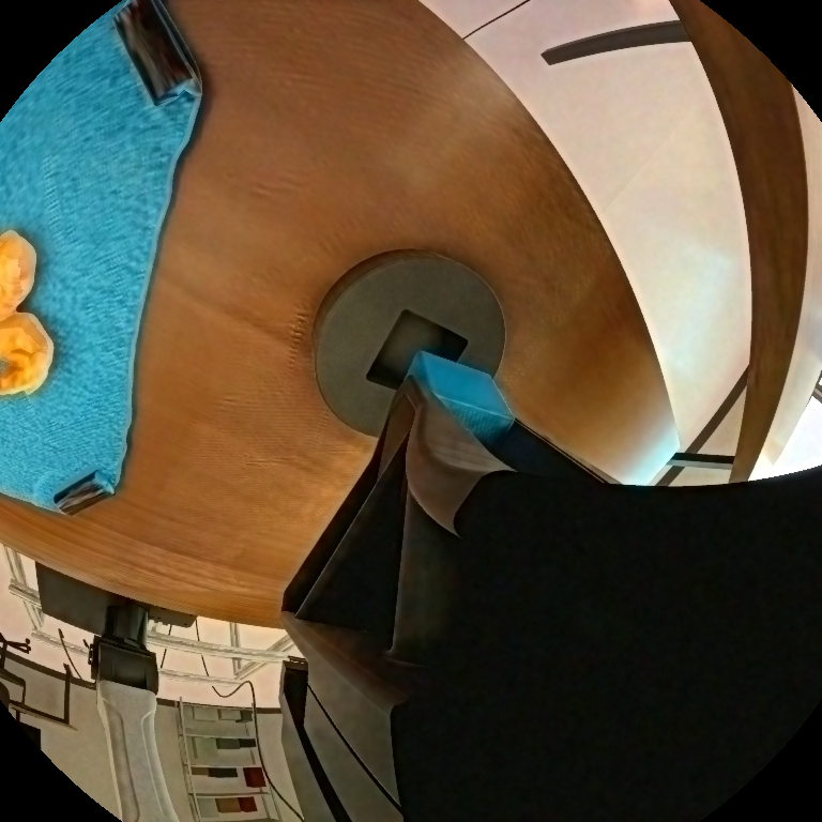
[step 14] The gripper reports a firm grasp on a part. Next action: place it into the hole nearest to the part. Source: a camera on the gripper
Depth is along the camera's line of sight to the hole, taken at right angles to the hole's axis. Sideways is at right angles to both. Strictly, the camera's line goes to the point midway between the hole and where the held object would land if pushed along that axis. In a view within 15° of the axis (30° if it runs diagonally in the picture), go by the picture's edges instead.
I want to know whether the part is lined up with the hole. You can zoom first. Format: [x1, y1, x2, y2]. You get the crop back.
[300, 240, 520, 460]
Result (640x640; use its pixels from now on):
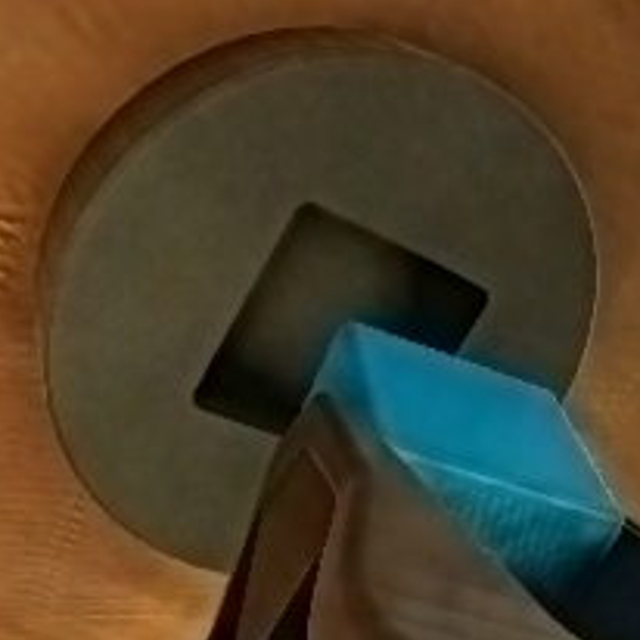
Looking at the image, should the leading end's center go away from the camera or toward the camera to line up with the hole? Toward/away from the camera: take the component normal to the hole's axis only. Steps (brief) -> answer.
Leading end at (406, 447), hole at (345, 346)
Gap along the axis ≈ 21.7 mm
Pushed straight in, it lands at (348, 368)
Its miss has a component of 20.0 px away from the camera
Scale that way ≈ 5.75 px/mm
Offset = 20.0 / 5.75 = 3.5 mm
Answer: Toward
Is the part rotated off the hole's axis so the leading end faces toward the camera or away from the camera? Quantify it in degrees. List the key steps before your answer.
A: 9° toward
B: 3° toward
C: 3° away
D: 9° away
Leading end at (406, 447)
10 mm back along its center line: (419, 491)
If it were straight, that would be at (437, 490)
The difference has a component of 8.9 px toward the camera
At about 6.08 px/mm, that's 8.9 / 6.08 = 1.5 mm
Its tail end leans asin(1.5 / 10) = 9° that way, so its leading end points away from the camera
Answer: D
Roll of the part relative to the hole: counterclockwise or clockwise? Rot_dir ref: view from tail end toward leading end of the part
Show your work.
Across its leading end, its midline runs from (297, 413) to (506, 478)
Matched to the hole, that would run from (305, 399) to (497, 491)
So it's rolled about 8° counterclockwise
Answer: Counterclockwise
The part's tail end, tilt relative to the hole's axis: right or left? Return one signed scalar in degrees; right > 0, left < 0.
-10
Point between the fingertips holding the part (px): (421, 456)
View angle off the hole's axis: 34°
